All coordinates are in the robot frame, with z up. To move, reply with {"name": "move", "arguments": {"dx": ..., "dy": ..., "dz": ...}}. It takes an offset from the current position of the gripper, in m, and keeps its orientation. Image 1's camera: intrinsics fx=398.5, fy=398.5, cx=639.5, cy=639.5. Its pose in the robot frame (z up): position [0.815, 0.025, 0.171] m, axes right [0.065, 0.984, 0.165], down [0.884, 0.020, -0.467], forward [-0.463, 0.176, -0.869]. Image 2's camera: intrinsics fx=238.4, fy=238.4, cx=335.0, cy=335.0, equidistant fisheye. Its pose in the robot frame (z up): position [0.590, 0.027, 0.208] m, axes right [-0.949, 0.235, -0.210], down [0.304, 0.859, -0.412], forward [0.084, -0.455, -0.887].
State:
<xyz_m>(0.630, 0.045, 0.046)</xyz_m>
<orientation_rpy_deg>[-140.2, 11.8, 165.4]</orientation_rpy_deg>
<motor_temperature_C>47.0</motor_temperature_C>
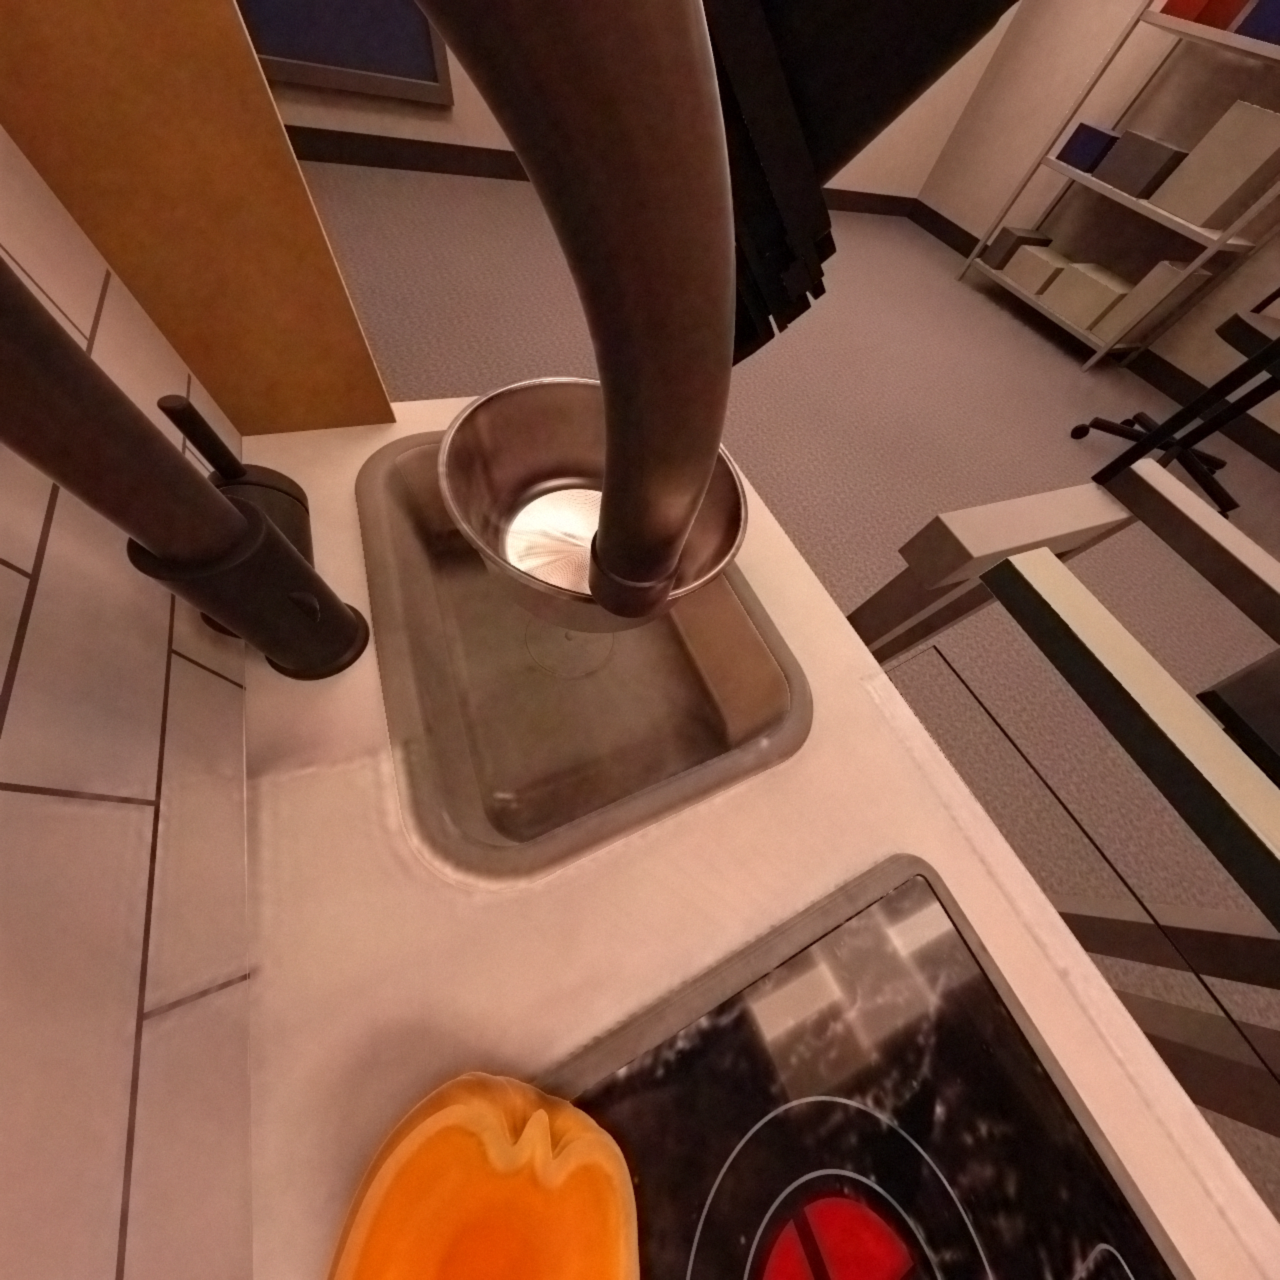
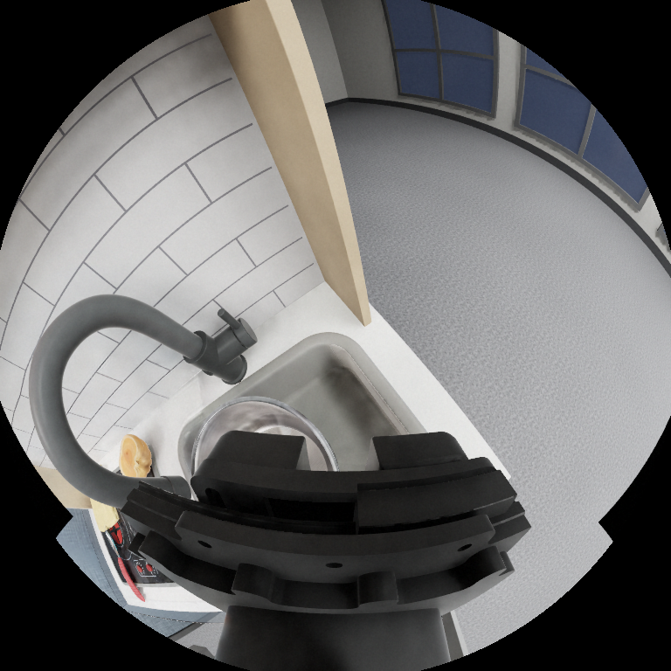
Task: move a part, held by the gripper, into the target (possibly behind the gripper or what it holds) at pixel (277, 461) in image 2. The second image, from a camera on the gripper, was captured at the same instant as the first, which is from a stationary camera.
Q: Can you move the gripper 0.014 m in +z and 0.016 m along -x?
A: {"name": "move", "arguments": {"dx": -0.016, "dy": 0.000, "dz": 0.014}}
